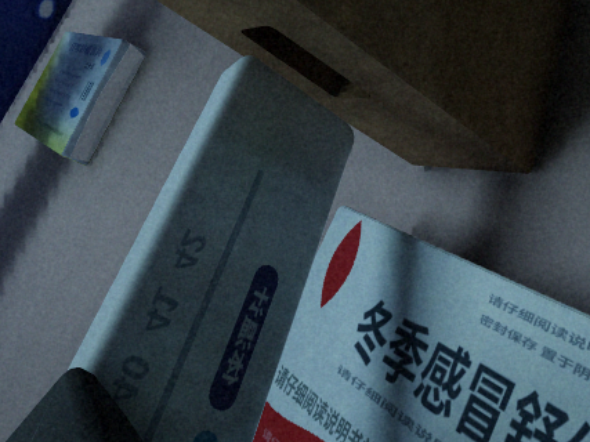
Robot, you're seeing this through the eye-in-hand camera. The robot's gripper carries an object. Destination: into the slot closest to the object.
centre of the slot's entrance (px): [305, 64]
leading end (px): [293, 98]
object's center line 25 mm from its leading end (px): [248, 203]
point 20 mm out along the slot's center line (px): [271, 158]
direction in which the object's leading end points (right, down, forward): [0.27, -0.73, 0.62]
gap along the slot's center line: 6.2 mm
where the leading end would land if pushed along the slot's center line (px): [303, 70]

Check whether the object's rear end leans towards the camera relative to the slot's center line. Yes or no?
yes

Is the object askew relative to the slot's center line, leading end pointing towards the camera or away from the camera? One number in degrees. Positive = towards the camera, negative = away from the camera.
-18

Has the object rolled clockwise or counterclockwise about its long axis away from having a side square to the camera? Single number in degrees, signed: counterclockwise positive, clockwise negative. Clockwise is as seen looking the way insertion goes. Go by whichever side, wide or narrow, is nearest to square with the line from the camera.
-24

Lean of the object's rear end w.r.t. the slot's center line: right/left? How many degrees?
2° left

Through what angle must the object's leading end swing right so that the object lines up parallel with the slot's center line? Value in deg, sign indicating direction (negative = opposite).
-2

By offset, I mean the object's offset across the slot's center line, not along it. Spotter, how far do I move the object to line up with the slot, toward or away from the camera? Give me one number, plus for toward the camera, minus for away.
+3.6 mm

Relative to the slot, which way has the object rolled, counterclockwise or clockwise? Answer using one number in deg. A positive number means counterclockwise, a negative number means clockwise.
+12
